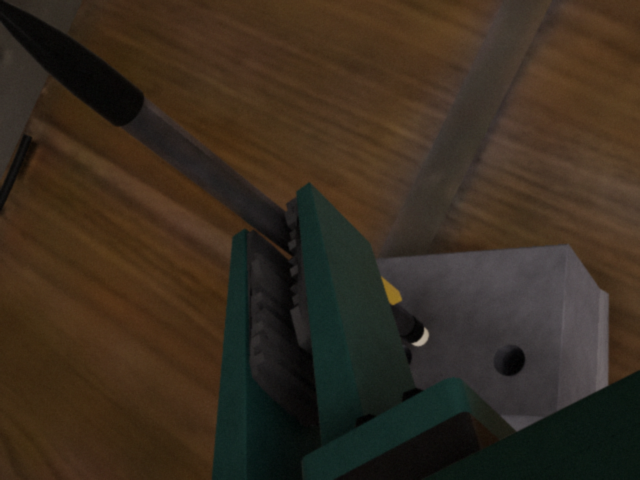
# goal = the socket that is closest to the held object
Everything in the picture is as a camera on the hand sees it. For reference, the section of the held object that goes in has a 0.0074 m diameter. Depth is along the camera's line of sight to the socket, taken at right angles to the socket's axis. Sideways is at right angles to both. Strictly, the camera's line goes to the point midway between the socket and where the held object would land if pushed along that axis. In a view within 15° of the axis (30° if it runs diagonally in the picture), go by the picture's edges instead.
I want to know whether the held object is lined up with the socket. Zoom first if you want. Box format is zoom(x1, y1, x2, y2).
zoom(360, 280, 470, 390)
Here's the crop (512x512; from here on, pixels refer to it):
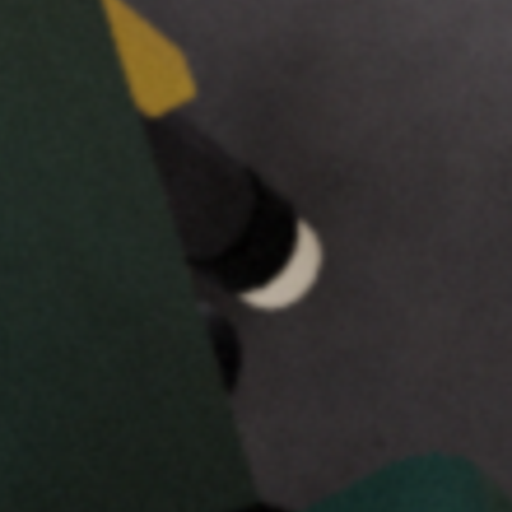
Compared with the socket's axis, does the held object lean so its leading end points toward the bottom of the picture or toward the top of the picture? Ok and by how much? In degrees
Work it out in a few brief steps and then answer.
Leading end at [281, 267]
10 mm back along its center line: [210, 211]
If it were straight, that would be at [211, 213]
The difference has a component of 1.6 px toward the top of the picture
At about 15.9 px/mm, that's 1.6 / 15.9 = 0.1 mm
Its tail end leans asin(0.1 / 10) = 1° that way, so its leading end points toward the bottom of the picture
So: 1 degree down
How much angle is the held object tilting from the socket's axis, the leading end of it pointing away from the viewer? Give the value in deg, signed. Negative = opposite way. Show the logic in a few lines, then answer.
Leading end at [281, 267]
10 mm back along its center line: [210, 211]
If it were straight, that would be at [211, 213]
The difference has a component of 2.3 px away from the viewer
At about 13.26 px/mm, that's 2.3 / 13.26 = 0.2 mm
Its tail end leans asin(0.2 / 10) = 1° that way, so its leading end points toward the viewer
So: -1
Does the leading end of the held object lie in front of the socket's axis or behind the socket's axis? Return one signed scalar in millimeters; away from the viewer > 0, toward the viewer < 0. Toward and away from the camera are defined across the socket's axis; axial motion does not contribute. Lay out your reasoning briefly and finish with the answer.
Leading end at [281, 267], socket at [178, 366]
Gap along the axis ≈ 0.9 mm
Pushed straight in, it lands at [287, 271]
Its miss has a component of 34.6 px toward the viewer
Scale that way ≈ 13.01 px/mm
Offset = 34.6 / 13.01 = 2.7 mm
So: -2.7
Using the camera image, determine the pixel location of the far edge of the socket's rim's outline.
[132, 332]
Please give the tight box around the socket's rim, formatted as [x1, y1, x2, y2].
[117, 300, 240, 433]
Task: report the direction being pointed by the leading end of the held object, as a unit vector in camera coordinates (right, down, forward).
[0.55, 0.45, 0.71]
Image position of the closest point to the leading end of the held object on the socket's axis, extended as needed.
[172, 362]
